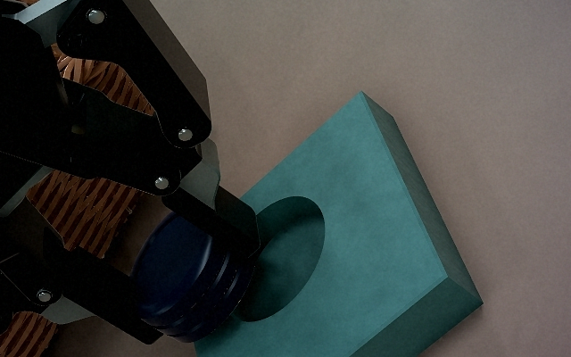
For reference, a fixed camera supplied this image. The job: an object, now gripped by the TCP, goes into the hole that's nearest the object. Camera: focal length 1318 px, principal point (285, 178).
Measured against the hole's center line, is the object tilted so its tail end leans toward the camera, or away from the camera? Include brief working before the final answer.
If it were straight, the object would be seen about 56° from end-on
It's seen about 61° from end-on
Its tail end leans 61 - 56 = 5° away from the camera, so its leading end points toward the camera
So: Away

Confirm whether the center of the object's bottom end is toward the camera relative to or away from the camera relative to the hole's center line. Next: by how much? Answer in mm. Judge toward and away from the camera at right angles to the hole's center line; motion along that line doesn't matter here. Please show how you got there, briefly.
Leading end at (212, 283), hole at (271, 257)
Gap along the axis ≈ 3.9 mm
Pushed straight in, it lands at (220, 288)
Its miss has a component of 25.9 px away from the camera
Scale that way ≈ 1.72 px/mm
Offset = 25.9 / 1.72 = 15.1 mm
So: Away, 15.1 mm

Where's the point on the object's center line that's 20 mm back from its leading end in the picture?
(167, 255)

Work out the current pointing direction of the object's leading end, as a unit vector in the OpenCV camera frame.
[0.71, 0.50, 0.49]

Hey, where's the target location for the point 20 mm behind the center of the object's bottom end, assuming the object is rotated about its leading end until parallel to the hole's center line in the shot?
(170, 256)

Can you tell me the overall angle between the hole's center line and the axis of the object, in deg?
5°
